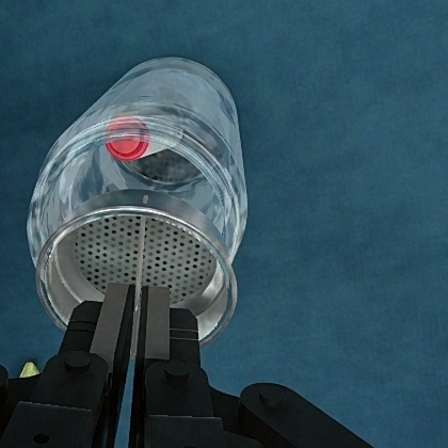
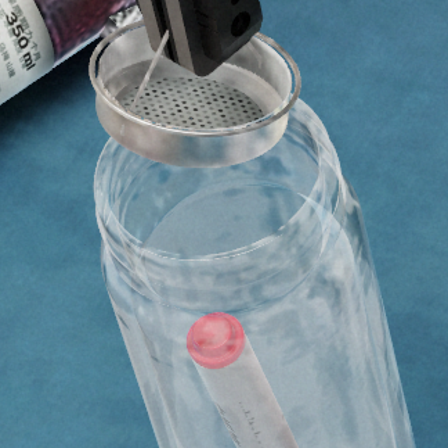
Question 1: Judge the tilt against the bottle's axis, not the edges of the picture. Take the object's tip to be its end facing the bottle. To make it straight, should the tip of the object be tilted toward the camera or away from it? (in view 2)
The tip should be tilted 11° away from the camera.

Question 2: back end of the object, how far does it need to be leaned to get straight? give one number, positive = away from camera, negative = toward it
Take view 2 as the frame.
-11°

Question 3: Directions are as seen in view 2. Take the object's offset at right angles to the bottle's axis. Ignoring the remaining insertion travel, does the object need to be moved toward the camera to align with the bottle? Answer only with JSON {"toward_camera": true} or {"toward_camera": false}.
{"toward_camera": true}

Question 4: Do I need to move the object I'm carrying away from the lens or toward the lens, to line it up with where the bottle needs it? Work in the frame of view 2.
I need to move it toward the lens.

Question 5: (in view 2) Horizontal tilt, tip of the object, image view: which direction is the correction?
Right

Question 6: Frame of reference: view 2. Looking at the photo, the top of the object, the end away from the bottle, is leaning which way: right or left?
right

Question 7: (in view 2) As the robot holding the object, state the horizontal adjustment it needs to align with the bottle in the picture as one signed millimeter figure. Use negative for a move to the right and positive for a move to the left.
-1.7 mm
